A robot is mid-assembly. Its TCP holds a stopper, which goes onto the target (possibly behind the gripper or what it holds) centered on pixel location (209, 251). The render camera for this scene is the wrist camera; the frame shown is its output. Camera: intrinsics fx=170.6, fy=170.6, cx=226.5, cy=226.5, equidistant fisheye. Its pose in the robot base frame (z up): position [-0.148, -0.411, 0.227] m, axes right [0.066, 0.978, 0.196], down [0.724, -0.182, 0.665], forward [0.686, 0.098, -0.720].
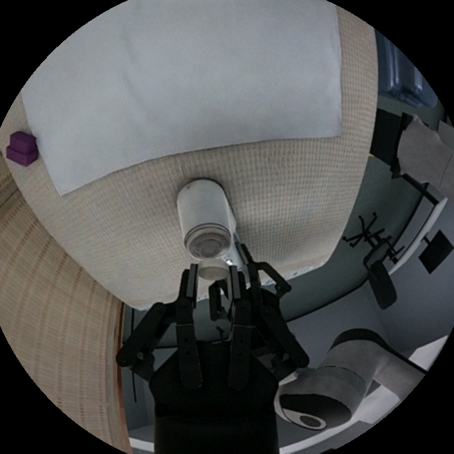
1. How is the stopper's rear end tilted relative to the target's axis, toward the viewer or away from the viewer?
Away
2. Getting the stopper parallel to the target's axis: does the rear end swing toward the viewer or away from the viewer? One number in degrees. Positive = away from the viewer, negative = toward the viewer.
-4.7
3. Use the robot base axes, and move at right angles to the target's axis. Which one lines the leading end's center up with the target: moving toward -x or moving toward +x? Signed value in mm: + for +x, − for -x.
11.3
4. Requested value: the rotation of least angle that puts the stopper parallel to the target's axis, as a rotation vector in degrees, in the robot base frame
[-10, -4, 0]
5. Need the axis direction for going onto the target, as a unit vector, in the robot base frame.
[0.00, 0.00, -1.00]
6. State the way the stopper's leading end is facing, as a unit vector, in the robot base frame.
[-0.07, 0.17, -0.98]
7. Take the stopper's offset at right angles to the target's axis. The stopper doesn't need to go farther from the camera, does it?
Yes, it does.
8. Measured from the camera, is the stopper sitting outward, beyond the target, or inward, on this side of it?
Inward
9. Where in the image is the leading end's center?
(213, 266)
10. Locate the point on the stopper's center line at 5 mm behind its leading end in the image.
(213, 271)
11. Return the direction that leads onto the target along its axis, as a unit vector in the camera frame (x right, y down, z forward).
[-0.20, -0.67, 0.72]
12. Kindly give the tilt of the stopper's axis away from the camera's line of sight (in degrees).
60.9°
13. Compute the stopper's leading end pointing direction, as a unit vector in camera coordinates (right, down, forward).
[-0.03, -0.74, 0.67]
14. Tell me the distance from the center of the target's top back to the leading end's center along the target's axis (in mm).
28.5 mm
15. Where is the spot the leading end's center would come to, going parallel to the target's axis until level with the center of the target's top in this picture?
(209, 244)
